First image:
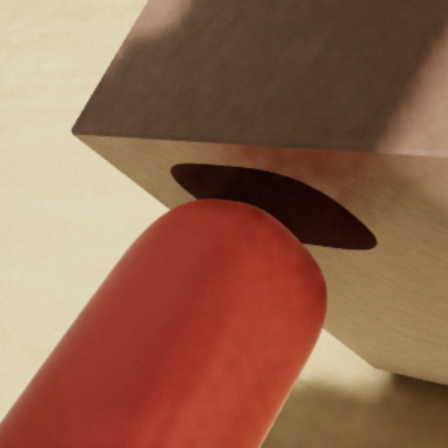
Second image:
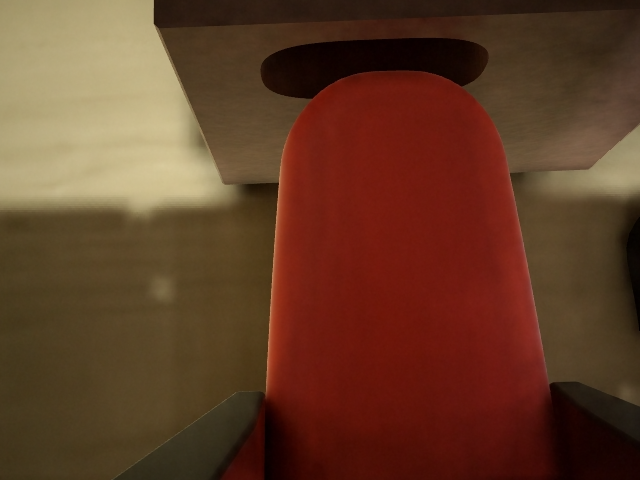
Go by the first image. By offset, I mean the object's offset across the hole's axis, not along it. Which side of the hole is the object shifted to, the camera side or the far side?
The camera side, 1.9 mm.
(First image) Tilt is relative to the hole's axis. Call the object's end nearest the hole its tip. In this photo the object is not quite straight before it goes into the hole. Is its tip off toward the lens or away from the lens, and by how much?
Away from the lens, 2°
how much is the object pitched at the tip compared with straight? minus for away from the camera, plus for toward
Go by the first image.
-2°
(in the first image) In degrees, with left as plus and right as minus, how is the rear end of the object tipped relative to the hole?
+5°
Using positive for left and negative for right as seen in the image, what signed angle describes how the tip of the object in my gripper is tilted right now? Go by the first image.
-5°
